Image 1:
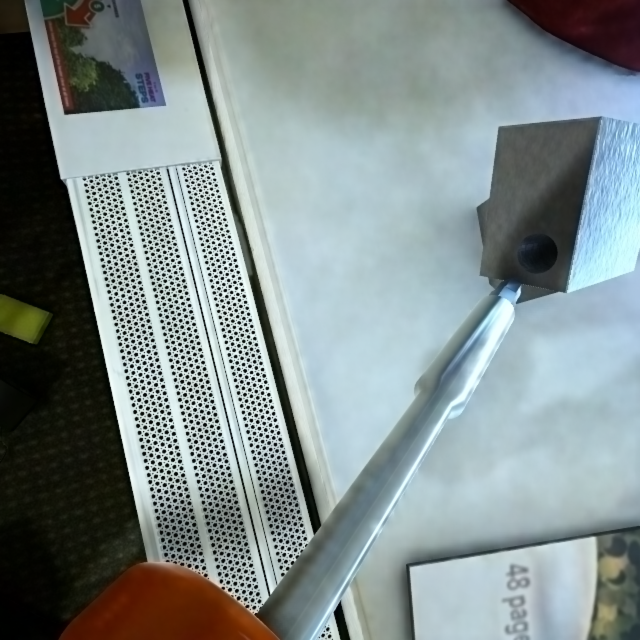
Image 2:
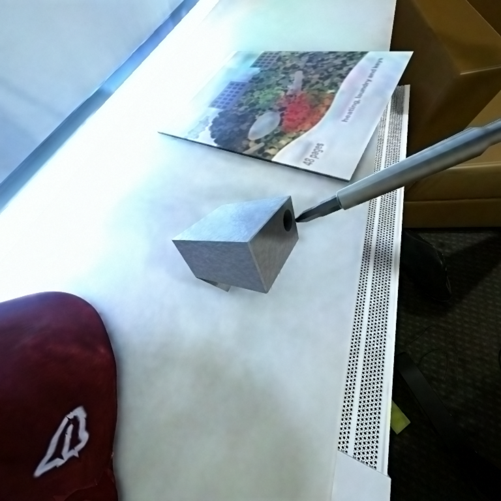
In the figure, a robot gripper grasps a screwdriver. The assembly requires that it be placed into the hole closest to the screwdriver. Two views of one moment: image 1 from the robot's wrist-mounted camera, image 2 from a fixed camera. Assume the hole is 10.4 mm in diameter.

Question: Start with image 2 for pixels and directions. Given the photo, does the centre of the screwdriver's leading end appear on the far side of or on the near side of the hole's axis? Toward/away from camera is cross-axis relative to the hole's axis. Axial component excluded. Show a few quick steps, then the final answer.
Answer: Image 2: leading end at (296, 220), hole at (288, 220)
Image 1: leading end at (514, 281), hole at (536, 253)
Let g be the gap along the axis, d the offset away from image 2's camera, and s the offset downward in image 2
s ≈ 0.2 mm
In image 2 it looks 4.0 mm out along the axis: 0.92 g + 0.39 d = 4.0
In image 1 it looks 6.3 mm across the axis (down is positive): 0.69 d - 0.72 s = 6.3
Solving: g = 0.4 mm, d = 9.3 mm
Final answer: Far side

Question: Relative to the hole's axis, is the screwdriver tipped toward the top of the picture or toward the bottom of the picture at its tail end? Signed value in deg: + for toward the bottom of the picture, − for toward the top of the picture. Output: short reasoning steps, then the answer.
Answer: Leading end at (296, 220)
50 mm back along its center line: (432, 160)
If it were straight, that would be at (438, 213)
The difference has a component of 54.6 px toward the top of the picture
At about 3.14 px/mm, that's 54.6 / 3.14 = 17.4 mm
Its tail end leans asin(17.4 / 50) = 20° that way, so its leading end points toward the bottom of the picture
Final answer: -20

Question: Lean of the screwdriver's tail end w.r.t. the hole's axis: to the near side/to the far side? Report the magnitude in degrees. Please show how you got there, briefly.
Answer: If it were straight, the screwdriver would be seen about 70° from end-on
It's seen about 70° from end-on
Its tail end leans 70 - 70 = 0°
Final answer: 0°
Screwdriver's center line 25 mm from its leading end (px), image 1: (490, 318)
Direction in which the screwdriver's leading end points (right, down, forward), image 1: [0.56, -0.40, 0.72]
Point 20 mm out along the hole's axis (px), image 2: (335, 218)
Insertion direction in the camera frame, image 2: [-0.81, -0.05, 0.58]
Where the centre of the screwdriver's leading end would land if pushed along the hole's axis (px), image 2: (295, 220)
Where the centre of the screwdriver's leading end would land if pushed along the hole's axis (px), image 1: (515, 281)
